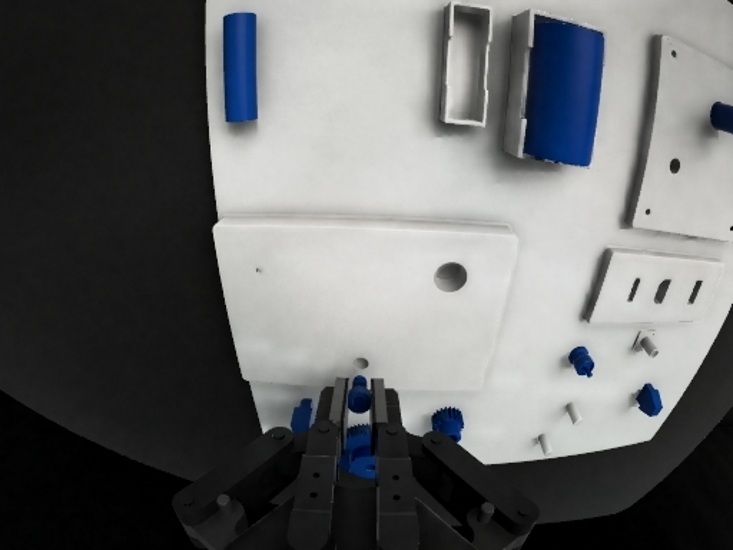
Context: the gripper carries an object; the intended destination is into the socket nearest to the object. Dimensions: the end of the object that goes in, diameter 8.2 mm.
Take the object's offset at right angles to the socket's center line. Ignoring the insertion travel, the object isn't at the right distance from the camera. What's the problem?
It's too far from the camera.
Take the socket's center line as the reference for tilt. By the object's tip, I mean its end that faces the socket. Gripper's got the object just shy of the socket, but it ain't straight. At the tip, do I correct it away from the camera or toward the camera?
Toward
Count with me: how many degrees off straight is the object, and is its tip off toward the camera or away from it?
22 degrees, away from the camera.
